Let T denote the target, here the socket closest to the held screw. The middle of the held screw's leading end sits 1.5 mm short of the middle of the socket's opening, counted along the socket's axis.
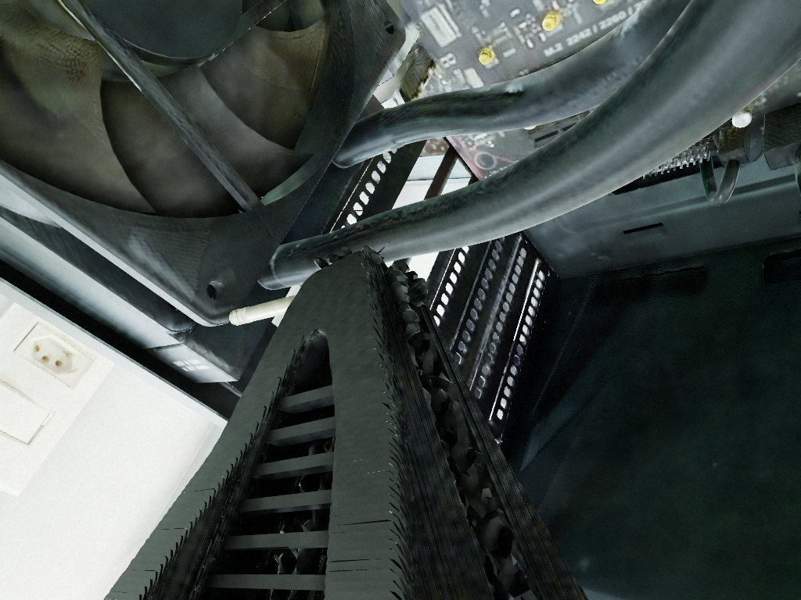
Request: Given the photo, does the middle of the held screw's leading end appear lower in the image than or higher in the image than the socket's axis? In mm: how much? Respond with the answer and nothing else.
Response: lower, 7 mm

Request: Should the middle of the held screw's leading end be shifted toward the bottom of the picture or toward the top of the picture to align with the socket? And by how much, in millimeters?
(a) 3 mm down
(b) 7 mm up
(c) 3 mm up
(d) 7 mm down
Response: b

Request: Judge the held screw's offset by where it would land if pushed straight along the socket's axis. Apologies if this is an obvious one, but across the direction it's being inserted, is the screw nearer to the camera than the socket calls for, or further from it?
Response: further

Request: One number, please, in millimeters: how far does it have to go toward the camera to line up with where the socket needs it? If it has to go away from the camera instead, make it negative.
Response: +2 mm

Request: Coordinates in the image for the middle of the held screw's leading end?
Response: [235, 318]

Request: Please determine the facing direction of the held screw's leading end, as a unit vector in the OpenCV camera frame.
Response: [-0.71, 0.15, 0.69]

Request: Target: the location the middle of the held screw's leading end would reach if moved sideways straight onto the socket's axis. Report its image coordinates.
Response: [219, 289]

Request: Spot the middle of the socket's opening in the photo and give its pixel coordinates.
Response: [216, 290]

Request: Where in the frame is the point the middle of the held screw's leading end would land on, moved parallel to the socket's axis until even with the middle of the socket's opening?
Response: [231, 318]

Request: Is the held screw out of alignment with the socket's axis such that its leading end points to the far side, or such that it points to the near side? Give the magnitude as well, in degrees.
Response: near side, 1°

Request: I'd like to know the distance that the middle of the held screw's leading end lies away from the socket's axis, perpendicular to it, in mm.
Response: 7 mm
